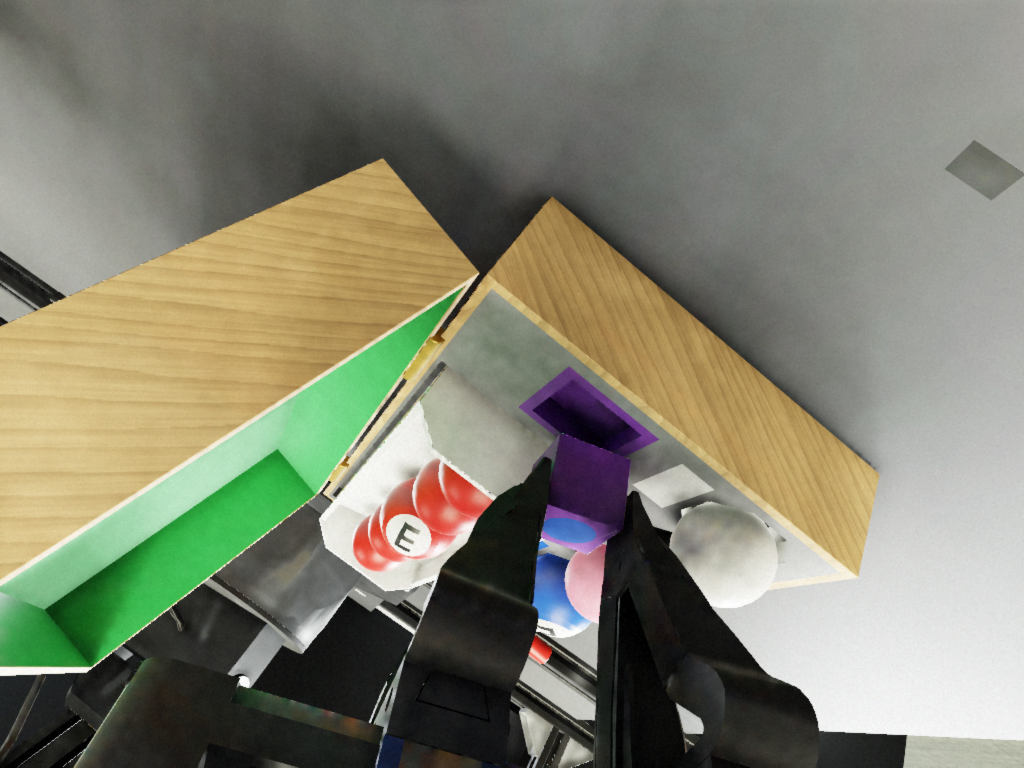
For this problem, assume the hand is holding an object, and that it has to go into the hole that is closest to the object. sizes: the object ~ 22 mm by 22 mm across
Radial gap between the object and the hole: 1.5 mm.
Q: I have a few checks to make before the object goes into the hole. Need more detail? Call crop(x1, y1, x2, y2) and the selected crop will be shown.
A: crop(460, 280, 730, 550)
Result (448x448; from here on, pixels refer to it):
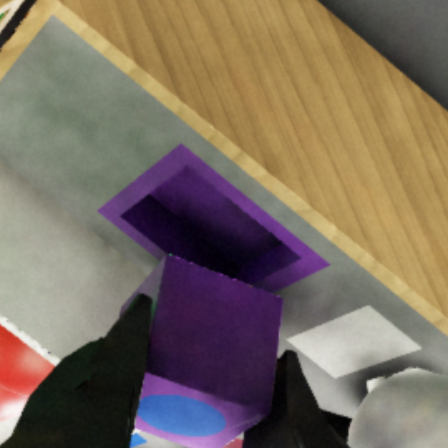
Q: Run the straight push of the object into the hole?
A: No. Swing the object's tail end 16° left, pivoting on its leading end. Turn it 9° clockwise, as seen from its tail end. Shift the object 4.5 mm left and 7.5 mm towards the camera. Then slide it straight in.
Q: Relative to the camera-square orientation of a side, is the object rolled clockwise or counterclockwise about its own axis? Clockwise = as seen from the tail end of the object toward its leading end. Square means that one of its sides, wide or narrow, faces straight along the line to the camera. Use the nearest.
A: Clockwise
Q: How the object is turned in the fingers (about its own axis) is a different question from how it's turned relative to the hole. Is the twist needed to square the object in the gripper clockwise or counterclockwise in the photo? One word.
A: counterclockwise
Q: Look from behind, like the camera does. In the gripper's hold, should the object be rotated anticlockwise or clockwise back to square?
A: It should be rotated anticlockwise by 2 degrees.
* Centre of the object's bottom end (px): (200, 301)
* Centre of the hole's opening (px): (206, 236)
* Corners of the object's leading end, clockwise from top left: (167, 251), (285, 296), (229, 346), (120, 305)
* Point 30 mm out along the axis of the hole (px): (129, 373)
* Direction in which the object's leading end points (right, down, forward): [0.21, -0.78, 0.59]
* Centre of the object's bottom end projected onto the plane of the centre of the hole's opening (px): (218, 268)
